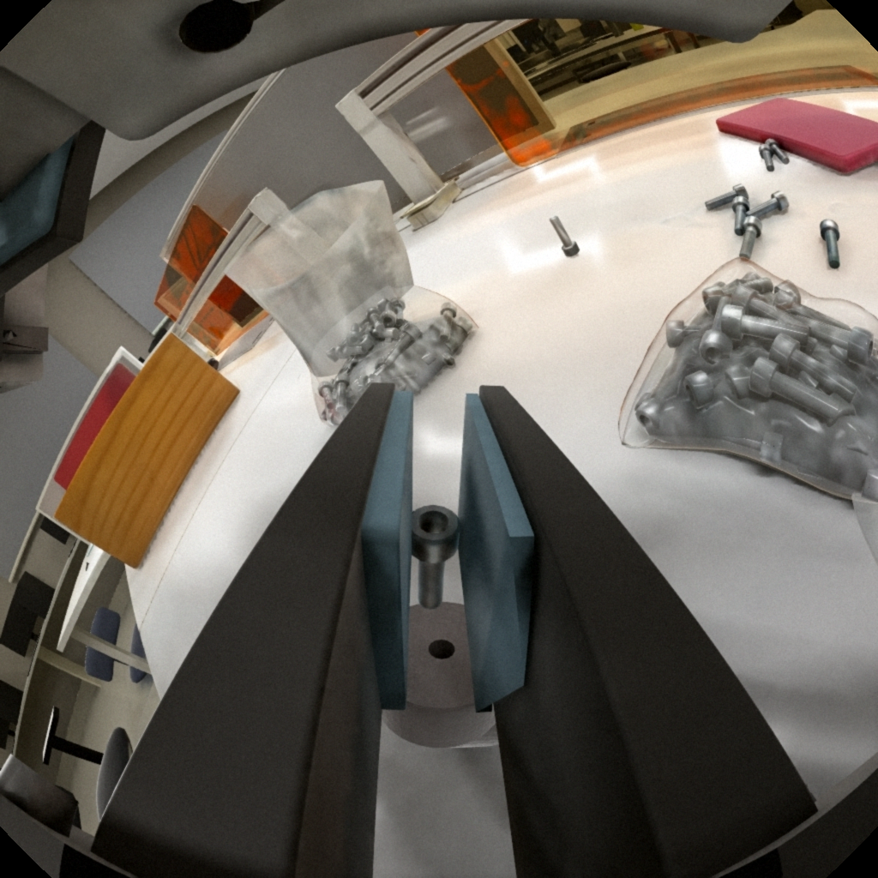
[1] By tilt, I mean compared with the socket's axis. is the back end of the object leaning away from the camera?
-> no
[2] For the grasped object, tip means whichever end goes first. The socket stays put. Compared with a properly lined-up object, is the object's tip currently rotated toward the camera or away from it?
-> The tip is rotated 15° away from the camera.
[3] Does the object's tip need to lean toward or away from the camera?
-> It needs to lean toward the camera.
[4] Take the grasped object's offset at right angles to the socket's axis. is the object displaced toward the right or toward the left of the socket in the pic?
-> toward the left
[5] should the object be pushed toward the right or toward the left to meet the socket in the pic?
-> toward the right
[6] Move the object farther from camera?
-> No
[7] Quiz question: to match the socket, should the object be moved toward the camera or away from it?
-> Toward it
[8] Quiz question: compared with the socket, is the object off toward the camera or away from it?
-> Away from it
